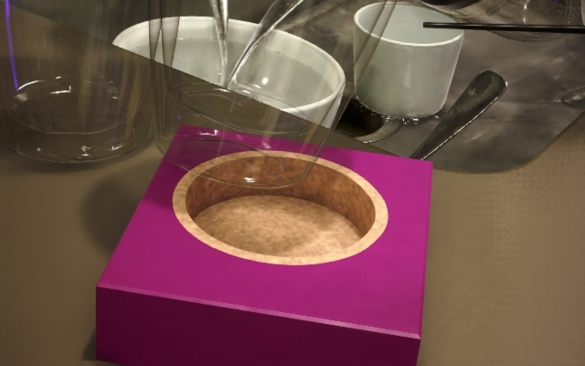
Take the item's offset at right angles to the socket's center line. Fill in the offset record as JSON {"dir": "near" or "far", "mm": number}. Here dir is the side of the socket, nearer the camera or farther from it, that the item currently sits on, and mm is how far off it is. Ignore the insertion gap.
{"dir": "far", "mm": 11.9}
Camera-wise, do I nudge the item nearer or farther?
nearer
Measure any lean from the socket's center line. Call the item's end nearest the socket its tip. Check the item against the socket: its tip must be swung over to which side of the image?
Right
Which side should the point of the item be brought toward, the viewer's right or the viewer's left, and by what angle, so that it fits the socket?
The viewer's right, 8°
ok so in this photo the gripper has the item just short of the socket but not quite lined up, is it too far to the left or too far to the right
too far to the left
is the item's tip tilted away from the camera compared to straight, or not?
no
